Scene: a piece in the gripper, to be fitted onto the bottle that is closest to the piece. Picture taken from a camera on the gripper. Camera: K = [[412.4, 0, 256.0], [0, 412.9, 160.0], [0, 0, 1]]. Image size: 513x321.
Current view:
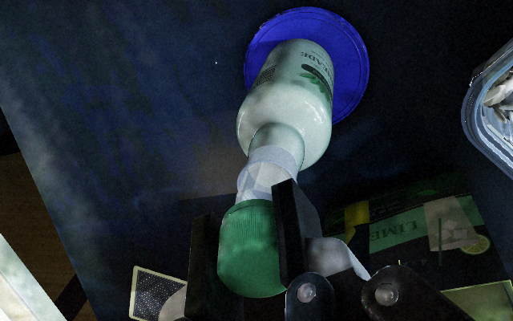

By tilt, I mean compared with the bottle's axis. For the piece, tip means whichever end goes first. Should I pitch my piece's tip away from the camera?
Yes.

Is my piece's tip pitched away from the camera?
No.

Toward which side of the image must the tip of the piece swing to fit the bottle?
Right
